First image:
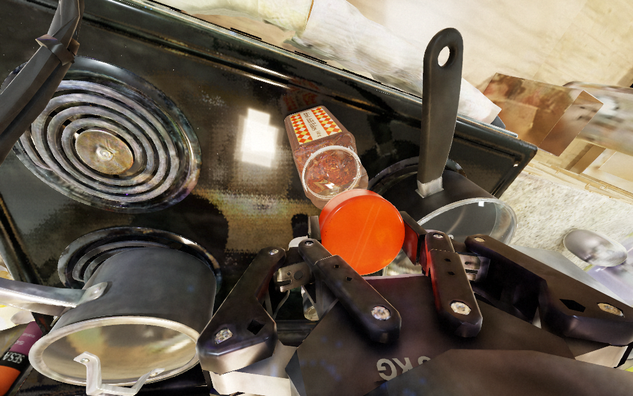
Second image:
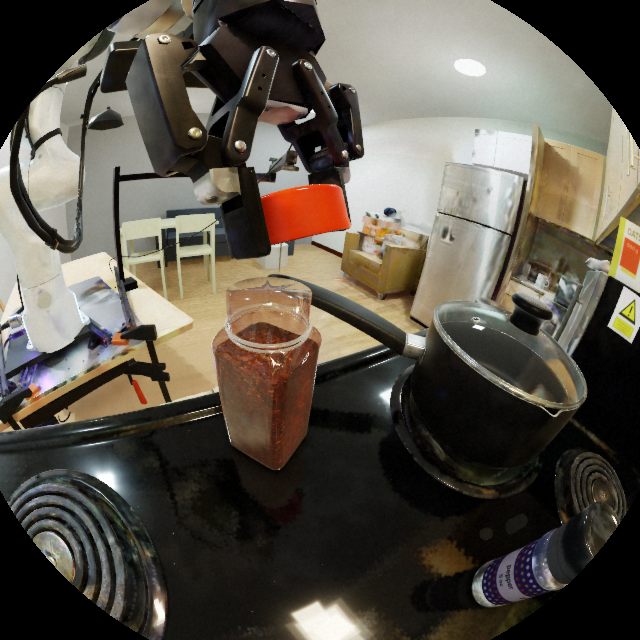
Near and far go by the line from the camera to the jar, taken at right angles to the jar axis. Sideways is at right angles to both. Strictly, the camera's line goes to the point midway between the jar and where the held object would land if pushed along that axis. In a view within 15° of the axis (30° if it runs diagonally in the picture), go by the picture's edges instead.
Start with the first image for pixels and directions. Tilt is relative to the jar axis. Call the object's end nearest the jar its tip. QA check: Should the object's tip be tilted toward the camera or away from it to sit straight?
The tip should be tilted 21° toward the camera.

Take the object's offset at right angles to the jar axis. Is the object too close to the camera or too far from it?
Too far

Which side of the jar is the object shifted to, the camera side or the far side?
The far side, 15.0 mm.
